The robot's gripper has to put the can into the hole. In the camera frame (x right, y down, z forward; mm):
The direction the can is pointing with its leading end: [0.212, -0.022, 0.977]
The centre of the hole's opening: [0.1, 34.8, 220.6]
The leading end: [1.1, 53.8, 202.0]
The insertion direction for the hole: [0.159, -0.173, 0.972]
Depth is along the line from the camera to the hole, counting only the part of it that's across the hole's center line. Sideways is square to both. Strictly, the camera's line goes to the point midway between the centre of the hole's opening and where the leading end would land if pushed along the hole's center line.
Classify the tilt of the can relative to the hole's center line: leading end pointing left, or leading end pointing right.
Right

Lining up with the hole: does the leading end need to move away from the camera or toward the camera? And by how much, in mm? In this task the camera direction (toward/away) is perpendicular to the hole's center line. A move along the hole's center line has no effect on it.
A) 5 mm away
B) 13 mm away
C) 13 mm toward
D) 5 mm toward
C

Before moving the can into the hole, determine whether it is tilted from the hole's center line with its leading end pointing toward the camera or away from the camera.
Away

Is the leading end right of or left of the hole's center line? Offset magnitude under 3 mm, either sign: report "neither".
Right
